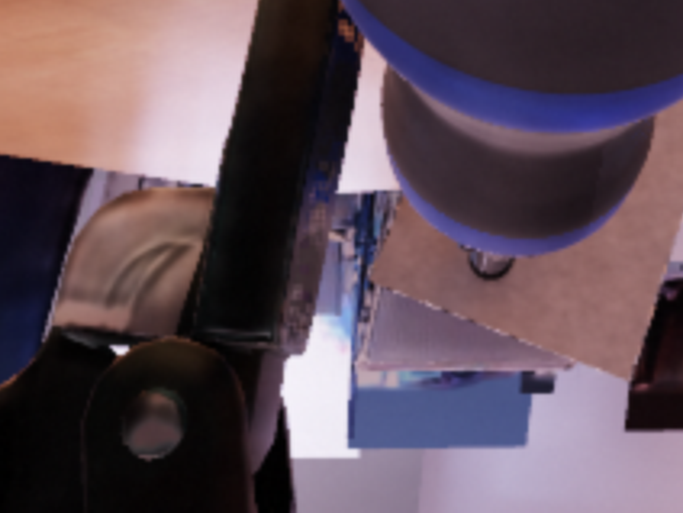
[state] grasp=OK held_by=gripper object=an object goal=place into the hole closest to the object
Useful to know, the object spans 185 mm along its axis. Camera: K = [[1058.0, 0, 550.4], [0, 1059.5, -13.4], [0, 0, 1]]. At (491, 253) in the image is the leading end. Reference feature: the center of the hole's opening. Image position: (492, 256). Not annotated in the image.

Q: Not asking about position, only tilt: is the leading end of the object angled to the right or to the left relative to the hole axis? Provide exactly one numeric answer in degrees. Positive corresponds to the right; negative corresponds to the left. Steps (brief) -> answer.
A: Leading end at (491, 253)
50 mm back along its center line: (503, 184)
If it were straight, that would be at (497, 235)
The difference has a component of 6.1 px to the right
At about 6.51 px/mm, that's 6.1 / 6.51 = 0.9 mm
Its rear end leans asin(0.9 / 50) = 1° that way, so its leading end points to the left
Answer: -1
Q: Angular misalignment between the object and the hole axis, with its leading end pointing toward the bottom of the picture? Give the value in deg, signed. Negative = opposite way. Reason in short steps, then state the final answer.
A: Leading end at (491, 253)
50 mm back along its center line: (503, 184)
If it were straight, that would be at (497, 235)
The difference has a component of 51.6 px toward the top of the picture
At about 6.63 px/mm, that's 51.6 / 6.63 = 7.8 mm
Its rear end leans asin(7.8 / 50) = 9° that way, so its leading end points toward the bottom of the picture
Answer: 9
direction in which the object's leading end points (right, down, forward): [-0.09, 0.44, 0.89]
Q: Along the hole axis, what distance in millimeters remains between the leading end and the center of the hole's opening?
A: Unclear from nearly end-on: roughly 0 to 18 mm. A side view would settle it.
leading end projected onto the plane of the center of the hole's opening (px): (490, 254)
